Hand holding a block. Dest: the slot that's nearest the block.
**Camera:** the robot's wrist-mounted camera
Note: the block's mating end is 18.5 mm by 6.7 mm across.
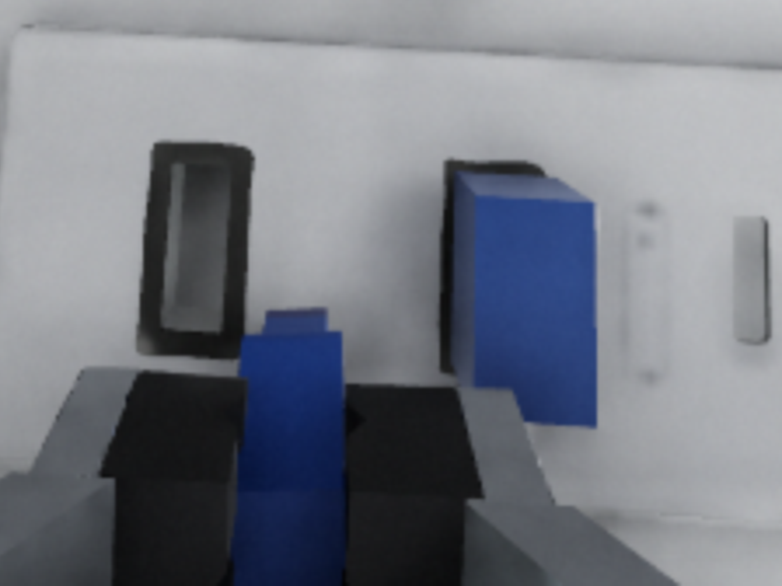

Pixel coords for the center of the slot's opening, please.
[195, 248]
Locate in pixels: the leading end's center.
[301, 396]
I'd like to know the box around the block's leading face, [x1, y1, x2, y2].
[266, 307, 337, 485]
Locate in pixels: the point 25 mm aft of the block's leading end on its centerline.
[290, 545]
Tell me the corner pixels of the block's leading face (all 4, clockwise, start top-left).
[266, 309], [327, 307], [337, 484], [274, 485]
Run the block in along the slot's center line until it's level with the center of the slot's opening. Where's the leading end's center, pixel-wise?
[303, 369]
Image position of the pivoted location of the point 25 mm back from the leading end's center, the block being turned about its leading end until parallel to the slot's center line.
[289, 514]
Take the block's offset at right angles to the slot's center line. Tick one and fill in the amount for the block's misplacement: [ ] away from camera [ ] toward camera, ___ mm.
Away from camera, 8.6 mm
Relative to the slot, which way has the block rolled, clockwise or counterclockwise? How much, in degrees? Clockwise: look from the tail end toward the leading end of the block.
counterclockwise, 5.9°
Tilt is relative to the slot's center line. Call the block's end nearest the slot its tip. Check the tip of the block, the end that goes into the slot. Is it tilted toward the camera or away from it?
Toward the camera
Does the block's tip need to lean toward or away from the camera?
It needs to lean away from the camera.
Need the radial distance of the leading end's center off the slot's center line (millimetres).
18.6 mm
